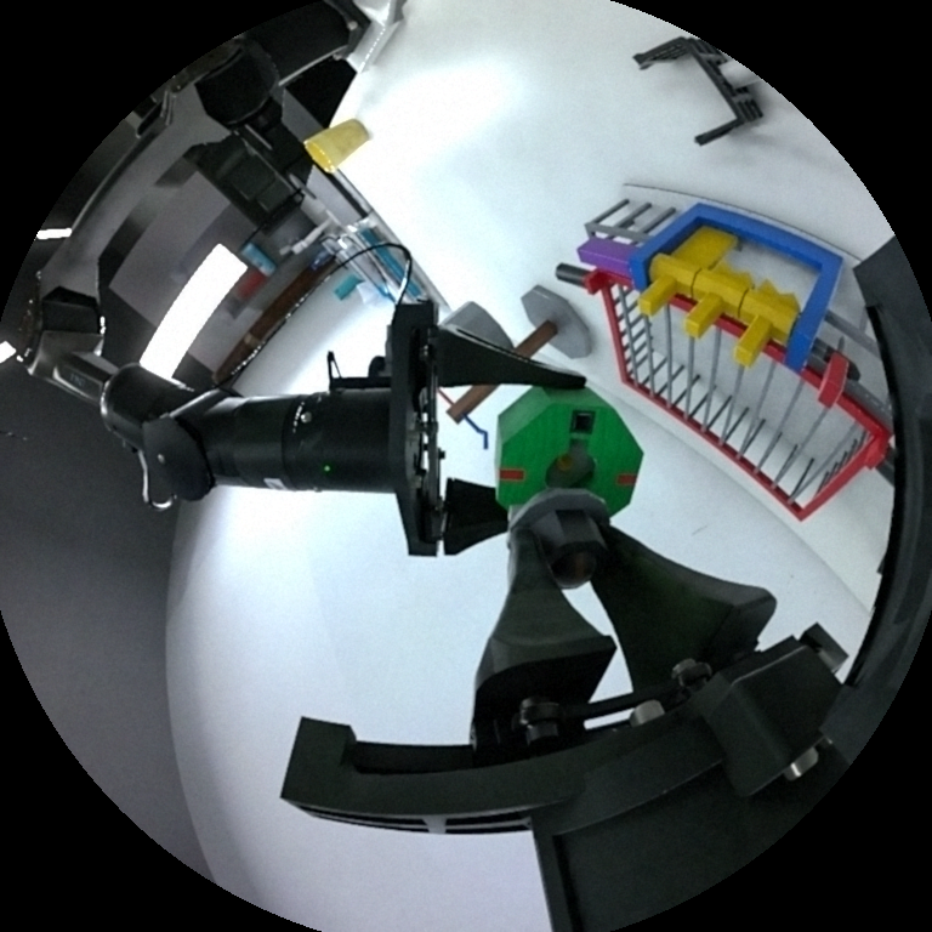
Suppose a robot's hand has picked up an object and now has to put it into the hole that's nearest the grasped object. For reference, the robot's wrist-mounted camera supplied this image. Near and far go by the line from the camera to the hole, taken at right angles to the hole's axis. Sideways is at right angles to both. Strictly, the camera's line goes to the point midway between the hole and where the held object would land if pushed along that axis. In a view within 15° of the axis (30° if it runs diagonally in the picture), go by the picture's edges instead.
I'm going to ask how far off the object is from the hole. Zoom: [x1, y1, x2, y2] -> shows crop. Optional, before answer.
[430, 410, 650, 630]
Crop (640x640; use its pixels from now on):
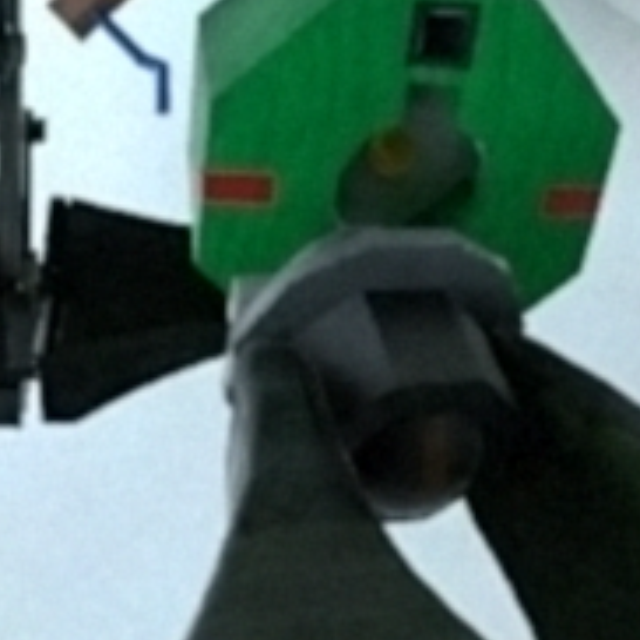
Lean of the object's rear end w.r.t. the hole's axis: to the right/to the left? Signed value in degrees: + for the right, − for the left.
2
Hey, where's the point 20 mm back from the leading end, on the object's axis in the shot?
(388, 388)
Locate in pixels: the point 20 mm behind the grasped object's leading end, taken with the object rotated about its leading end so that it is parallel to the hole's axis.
(376, 375)
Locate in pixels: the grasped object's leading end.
(350, 286)
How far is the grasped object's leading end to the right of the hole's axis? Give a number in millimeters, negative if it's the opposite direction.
-13.7
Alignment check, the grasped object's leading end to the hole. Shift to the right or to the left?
Right
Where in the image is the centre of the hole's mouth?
(413, 196)
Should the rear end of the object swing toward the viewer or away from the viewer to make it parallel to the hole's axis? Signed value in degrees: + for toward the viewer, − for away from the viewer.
8
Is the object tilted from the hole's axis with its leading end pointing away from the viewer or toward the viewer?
Toward
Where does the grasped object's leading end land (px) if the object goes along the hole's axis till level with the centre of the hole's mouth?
(333, 231)
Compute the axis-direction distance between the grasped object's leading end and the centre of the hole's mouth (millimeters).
15.3
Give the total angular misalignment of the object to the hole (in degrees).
9
